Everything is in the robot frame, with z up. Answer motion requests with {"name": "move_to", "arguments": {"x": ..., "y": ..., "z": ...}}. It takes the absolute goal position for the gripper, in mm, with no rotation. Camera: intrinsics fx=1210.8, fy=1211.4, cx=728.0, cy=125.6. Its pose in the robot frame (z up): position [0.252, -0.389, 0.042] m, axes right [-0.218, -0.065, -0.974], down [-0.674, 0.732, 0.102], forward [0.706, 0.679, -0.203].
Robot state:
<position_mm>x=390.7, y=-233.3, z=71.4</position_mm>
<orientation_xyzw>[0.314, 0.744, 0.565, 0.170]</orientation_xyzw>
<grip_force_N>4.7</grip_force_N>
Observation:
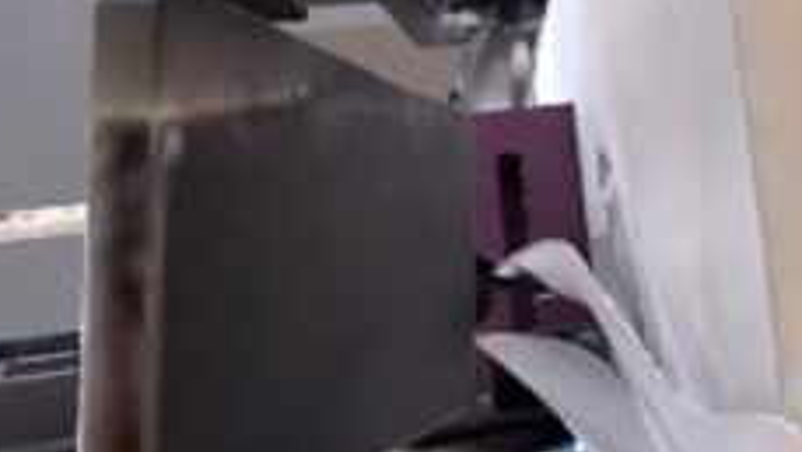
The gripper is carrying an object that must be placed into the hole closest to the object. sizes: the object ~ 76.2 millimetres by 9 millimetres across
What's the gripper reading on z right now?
71.4

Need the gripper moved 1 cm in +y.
{"name": "move_to", "arguments": {"x": 390.7, "y": -223.3, "z": 71.4}}
